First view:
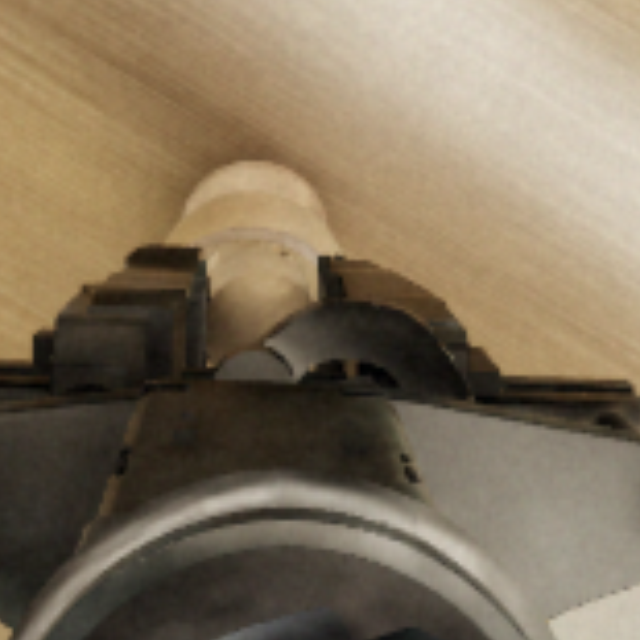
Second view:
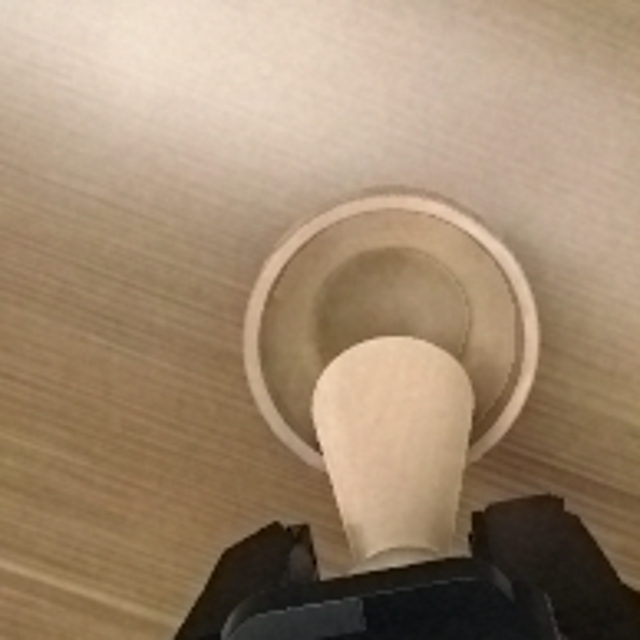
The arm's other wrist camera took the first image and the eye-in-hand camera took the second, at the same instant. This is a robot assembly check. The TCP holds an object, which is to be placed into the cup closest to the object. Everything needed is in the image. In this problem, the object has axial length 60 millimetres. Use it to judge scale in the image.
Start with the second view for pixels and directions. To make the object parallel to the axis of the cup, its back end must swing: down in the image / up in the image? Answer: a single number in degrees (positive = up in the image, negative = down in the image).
23
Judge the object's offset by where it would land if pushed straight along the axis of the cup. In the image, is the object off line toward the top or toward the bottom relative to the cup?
Toward the bottom
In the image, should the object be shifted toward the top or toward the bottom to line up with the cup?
Toward the top
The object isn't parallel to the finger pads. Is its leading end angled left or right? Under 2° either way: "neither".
neither
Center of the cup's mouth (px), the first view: (249, 326)
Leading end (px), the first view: (255, 305)
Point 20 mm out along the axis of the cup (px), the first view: (246, 374)
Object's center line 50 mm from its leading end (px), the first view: (261, 330)
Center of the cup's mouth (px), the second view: (392, 341)
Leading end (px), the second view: (393, 404)
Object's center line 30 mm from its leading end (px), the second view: (400, 528)
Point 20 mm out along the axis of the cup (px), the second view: (393, 361)
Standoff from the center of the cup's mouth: 7 mm
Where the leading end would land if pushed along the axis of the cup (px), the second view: (392, 396)
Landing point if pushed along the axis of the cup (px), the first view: (256, 290)
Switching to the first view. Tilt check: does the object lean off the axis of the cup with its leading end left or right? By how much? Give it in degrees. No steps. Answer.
Left, 1°
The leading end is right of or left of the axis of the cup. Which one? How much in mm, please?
Right, 1 mm
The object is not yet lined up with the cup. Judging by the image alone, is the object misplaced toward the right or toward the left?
Toward the right
